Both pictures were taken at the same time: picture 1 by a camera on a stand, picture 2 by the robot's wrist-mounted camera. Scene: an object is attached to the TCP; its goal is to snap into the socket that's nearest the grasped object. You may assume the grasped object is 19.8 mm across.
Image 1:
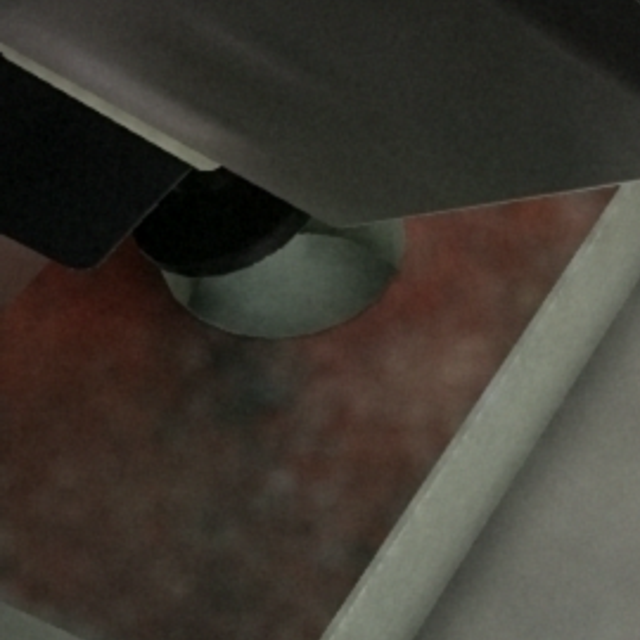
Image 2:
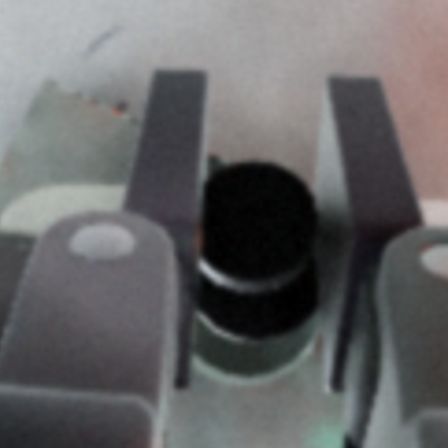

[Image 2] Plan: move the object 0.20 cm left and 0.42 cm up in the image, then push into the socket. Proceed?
No. That move goes the wrong way. Tilt the object's back end 19 deg down in the image, pivoting on its leading end. Shift the object 0.20 cm left and 0.42 cm down in the image. Then guide it straight in.

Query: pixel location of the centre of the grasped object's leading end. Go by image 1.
[236, 200]

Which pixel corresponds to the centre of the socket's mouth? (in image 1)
[283, 242]

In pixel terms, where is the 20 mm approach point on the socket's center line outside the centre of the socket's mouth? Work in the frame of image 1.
[256, 97]

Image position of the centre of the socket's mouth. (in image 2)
[244, 307]

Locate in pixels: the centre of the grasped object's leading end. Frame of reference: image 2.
[257, 277]

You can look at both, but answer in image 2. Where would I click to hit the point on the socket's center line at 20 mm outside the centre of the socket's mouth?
[238, 310]

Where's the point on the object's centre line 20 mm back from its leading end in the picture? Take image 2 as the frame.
[253, 223]

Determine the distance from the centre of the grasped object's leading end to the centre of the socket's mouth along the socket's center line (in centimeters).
0.38 cm

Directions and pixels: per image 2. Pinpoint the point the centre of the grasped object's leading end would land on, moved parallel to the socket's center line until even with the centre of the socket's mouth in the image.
[258, 278]

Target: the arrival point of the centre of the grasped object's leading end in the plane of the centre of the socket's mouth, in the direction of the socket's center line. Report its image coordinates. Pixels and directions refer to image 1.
[242, 225]

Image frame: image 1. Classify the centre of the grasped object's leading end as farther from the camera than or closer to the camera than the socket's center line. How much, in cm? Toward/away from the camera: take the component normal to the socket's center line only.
farther, 0.30 cm

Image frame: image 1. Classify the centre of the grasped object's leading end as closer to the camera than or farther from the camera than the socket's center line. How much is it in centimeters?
farther, 0.30 cm
